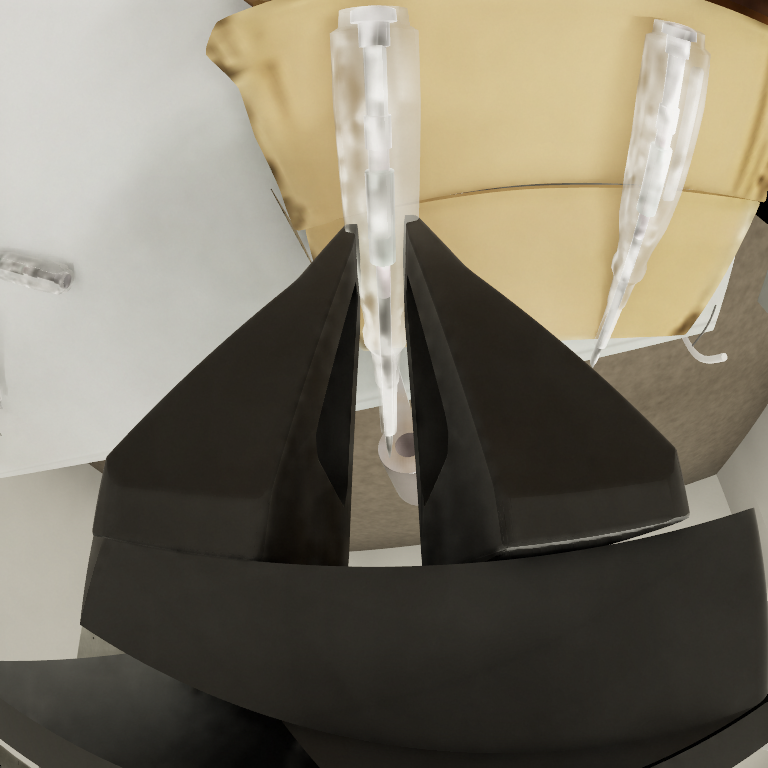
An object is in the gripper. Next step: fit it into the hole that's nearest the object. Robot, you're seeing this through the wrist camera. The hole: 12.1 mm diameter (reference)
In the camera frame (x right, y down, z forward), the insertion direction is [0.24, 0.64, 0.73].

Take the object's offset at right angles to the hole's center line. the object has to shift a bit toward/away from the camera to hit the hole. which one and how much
away, 3.2 mm
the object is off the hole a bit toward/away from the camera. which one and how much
toward, 3.2 mm
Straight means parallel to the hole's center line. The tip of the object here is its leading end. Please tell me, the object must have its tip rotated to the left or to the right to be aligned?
To the right.
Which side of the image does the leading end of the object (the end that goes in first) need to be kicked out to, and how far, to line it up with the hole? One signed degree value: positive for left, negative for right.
-11.7°
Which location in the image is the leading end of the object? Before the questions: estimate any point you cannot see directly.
(389, 453)
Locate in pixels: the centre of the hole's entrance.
(409, 444)
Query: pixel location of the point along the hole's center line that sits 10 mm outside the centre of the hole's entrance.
(404, 431)
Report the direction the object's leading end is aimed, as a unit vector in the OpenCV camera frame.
[0.03, 0.66, 0.75]
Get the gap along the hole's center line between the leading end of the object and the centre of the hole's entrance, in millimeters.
4.5
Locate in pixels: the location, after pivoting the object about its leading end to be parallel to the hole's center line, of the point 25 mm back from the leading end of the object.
(373, 418)
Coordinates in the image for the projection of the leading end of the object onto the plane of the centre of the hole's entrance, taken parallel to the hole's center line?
(392, 458)
